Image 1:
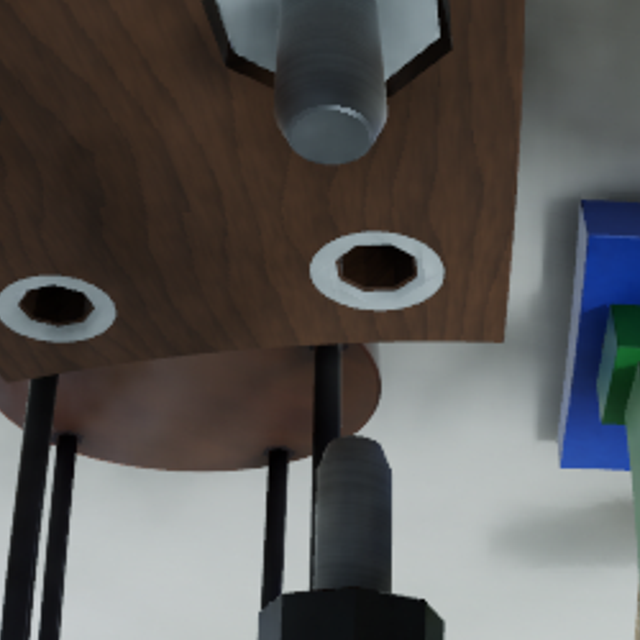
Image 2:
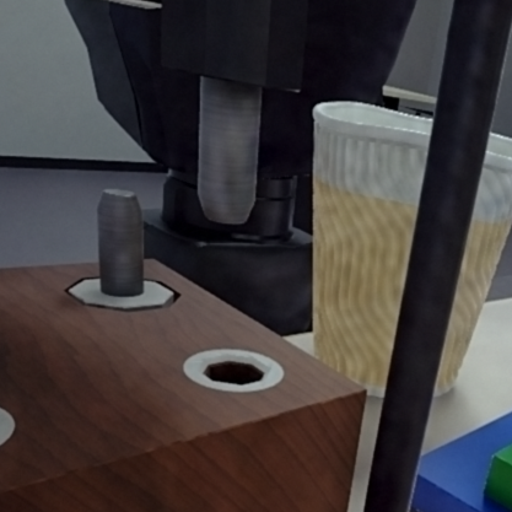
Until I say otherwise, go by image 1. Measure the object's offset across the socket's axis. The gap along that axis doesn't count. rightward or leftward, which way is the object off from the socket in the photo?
leftward
